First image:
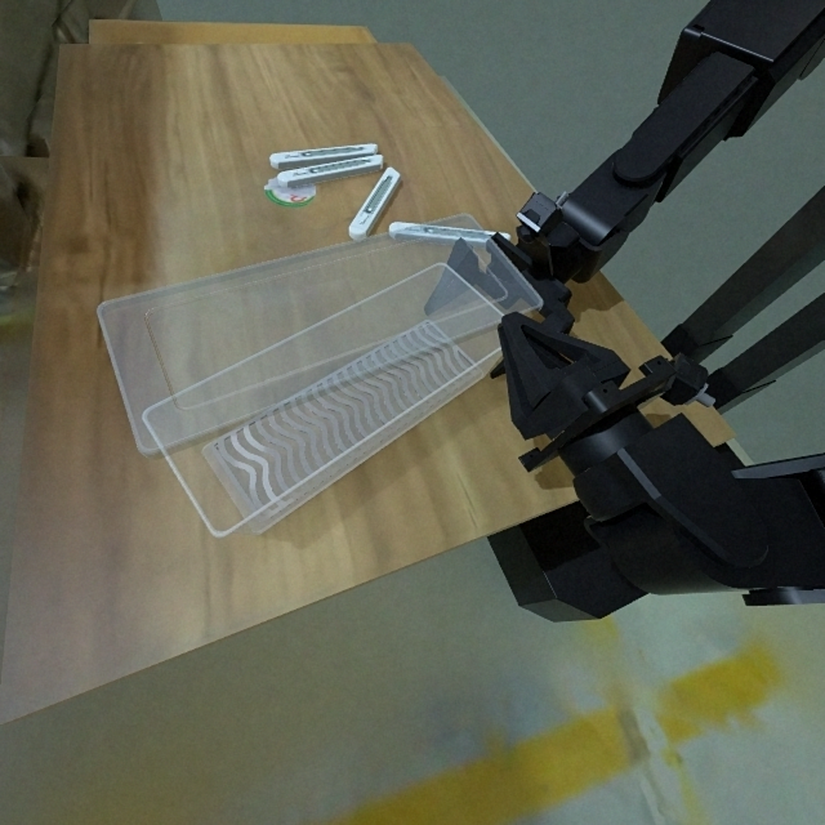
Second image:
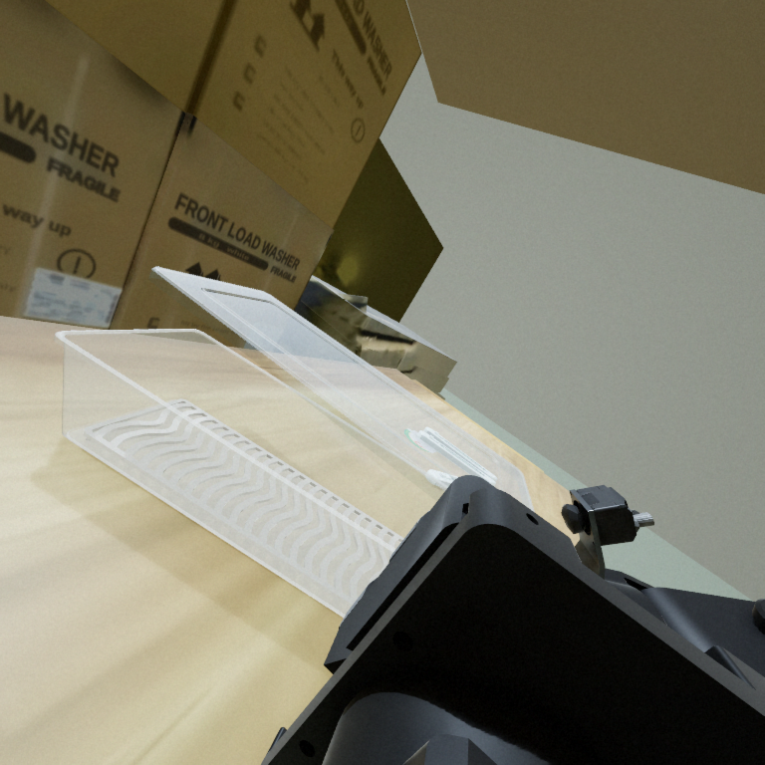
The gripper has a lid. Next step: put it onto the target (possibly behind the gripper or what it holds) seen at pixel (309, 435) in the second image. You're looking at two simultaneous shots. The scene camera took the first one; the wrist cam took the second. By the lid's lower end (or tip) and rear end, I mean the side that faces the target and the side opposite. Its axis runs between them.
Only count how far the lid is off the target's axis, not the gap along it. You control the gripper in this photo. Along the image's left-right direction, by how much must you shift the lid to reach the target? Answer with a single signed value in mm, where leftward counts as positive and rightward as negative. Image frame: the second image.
+9.0 mm

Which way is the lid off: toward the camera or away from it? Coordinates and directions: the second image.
Away from the camera, 19.9 mm.

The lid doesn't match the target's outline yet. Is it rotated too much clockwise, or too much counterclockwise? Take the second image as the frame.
It's rotated too much clockwise.

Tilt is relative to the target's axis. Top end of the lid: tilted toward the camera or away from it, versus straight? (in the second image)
Toward
